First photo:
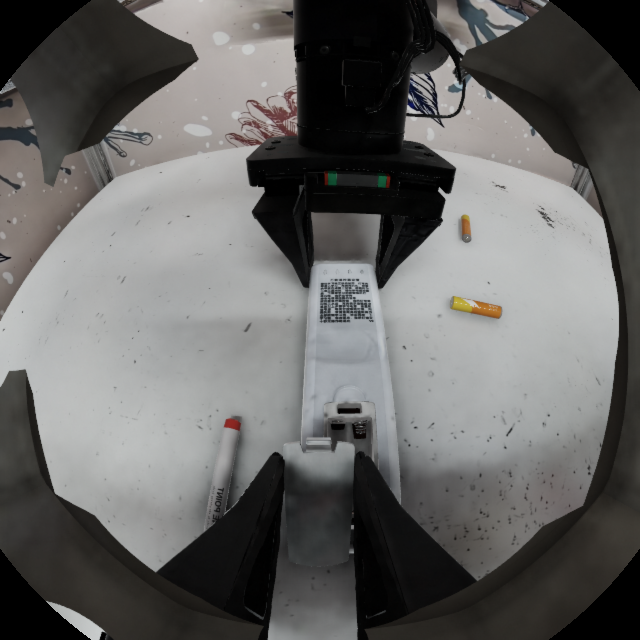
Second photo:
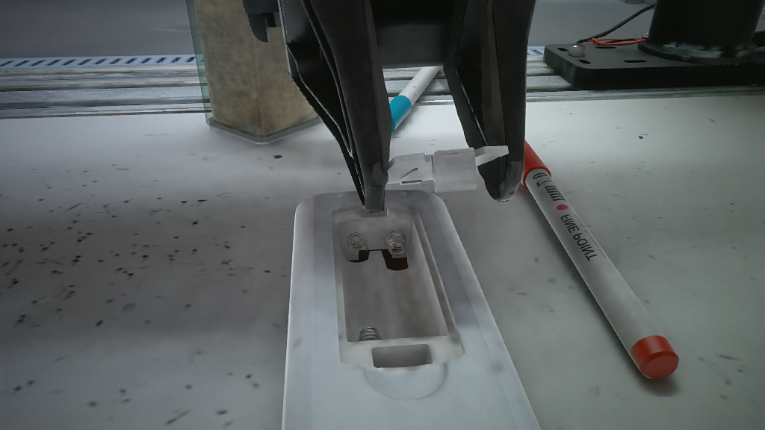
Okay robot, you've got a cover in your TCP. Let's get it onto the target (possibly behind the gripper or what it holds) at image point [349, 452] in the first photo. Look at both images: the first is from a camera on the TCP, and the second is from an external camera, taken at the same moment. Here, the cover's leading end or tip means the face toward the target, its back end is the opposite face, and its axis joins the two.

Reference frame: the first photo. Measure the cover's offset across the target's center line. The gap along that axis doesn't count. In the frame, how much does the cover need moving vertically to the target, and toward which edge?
1.9 mm, toward the bottom edge
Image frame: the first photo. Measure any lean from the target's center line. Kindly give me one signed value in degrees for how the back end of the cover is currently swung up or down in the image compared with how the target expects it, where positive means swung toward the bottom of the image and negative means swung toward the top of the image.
+31°
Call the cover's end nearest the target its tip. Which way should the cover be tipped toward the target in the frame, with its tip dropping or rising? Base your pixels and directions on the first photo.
dropping
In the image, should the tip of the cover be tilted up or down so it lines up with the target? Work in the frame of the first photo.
down
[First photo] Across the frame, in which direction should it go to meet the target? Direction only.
right
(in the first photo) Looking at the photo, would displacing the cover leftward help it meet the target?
No
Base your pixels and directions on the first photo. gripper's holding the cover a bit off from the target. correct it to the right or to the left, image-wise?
to the right
